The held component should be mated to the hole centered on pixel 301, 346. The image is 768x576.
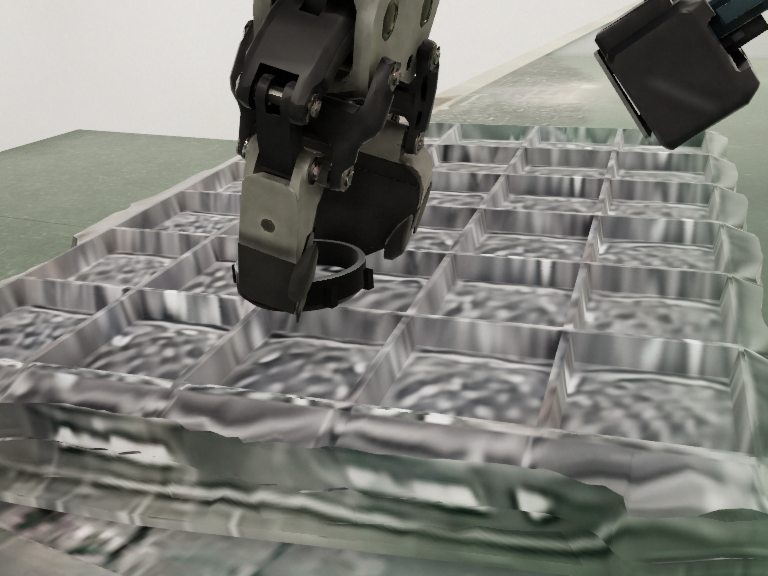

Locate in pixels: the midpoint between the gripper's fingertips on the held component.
[303, 278]

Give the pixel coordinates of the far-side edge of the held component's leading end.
[301, 270]

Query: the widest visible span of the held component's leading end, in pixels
121 px

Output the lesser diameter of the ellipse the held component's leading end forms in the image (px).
43 px

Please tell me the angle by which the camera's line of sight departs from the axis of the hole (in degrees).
64 deg

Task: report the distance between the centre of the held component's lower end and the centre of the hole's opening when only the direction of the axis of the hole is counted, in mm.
12 mm

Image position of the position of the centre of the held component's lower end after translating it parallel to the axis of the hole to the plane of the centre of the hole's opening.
[305, 320]

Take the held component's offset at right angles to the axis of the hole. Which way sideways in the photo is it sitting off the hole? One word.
right

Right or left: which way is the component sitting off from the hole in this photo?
right

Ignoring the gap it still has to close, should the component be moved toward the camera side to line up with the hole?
Yes

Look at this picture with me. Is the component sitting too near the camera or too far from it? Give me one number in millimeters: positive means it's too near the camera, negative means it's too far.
-21 mm
